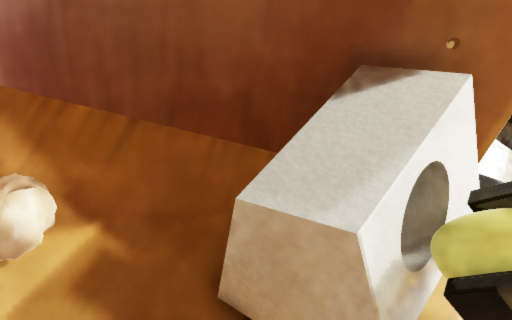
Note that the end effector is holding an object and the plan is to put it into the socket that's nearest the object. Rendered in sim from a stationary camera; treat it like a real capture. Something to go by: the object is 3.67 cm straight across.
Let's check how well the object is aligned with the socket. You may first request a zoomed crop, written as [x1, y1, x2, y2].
[262, 70, 512, 320]
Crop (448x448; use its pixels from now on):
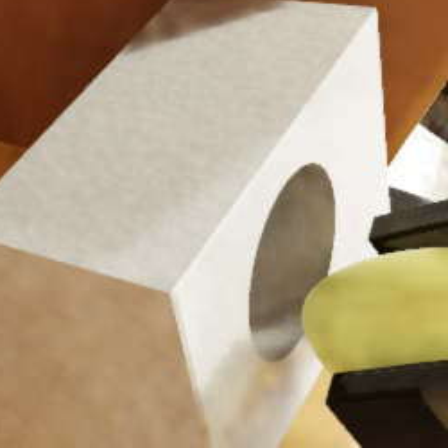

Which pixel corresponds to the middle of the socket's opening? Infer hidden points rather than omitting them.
(295, 263)

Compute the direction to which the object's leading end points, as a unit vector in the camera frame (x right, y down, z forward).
[-0.77, -0.17, 0.61]

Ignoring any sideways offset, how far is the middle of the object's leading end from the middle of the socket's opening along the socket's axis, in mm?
0.2 mm

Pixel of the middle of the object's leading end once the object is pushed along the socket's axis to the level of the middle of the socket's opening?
(304, 307)

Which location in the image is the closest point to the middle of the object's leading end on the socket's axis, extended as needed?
(296, 263)

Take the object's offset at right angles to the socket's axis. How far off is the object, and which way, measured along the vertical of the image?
7.7 mm toward the bottom

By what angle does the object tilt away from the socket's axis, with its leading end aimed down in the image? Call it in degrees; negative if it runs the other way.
0

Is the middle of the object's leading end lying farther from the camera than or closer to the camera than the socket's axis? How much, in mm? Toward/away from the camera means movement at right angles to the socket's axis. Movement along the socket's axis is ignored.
10.3 mm farther

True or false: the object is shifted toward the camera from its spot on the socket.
False
